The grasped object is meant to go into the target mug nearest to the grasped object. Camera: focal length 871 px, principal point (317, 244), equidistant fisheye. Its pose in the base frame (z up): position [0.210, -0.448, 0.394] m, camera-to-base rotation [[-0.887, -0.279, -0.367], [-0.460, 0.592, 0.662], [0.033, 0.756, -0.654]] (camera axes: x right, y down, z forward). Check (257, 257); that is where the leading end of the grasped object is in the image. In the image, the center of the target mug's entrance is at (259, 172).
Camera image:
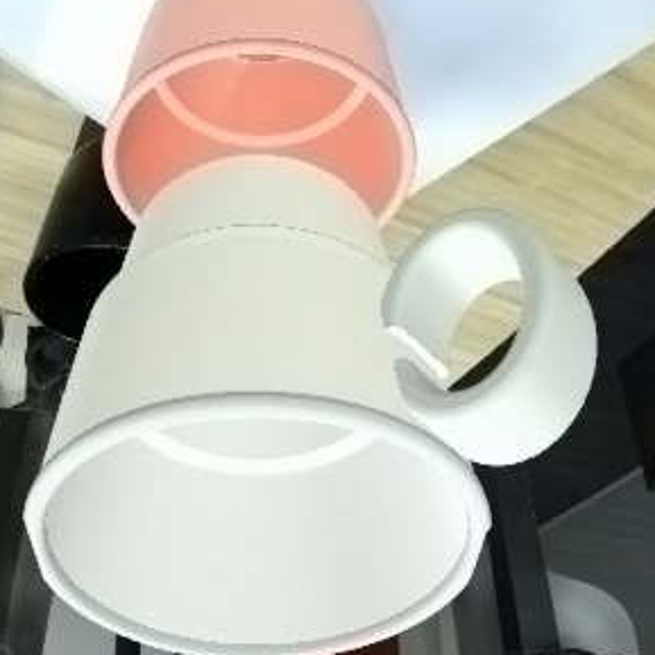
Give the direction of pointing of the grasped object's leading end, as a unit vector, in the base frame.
[-0.08, 0.20, -0.98]

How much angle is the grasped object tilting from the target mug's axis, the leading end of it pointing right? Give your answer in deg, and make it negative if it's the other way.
0

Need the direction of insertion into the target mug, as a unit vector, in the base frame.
[0.00, 0.00, -1.00]

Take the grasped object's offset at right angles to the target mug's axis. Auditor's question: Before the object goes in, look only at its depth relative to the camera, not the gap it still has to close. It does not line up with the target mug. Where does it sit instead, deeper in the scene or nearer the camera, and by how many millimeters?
Deeper in the scene, 4.7 mm

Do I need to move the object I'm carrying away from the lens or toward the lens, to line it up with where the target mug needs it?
I need to move it toward the lens.

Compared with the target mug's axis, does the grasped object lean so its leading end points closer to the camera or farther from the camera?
farther

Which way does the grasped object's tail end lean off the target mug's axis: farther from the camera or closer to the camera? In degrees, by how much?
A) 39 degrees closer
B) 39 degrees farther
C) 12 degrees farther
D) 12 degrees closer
D

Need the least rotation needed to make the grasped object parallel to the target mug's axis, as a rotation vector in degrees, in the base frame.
[-11, -5, 0]

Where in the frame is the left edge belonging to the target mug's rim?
(115, 170)

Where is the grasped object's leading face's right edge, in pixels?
(381, 258)

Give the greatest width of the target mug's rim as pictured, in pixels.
288

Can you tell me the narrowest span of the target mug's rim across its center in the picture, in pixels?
207

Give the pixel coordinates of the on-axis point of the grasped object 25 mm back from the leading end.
(256, 349)

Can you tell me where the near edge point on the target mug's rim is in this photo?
(261, 55)

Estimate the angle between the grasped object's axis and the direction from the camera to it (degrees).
38

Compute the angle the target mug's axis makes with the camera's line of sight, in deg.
44

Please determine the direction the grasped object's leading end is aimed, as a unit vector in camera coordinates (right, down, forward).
[-0.05, -0.60, 0.80]

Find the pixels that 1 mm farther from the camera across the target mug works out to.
3.6

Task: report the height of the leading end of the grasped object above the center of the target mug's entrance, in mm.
18.1

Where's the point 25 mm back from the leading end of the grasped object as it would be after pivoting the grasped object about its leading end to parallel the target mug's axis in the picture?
(255, 370)

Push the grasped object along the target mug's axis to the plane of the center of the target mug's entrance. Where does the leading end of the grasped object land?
(258, 188)
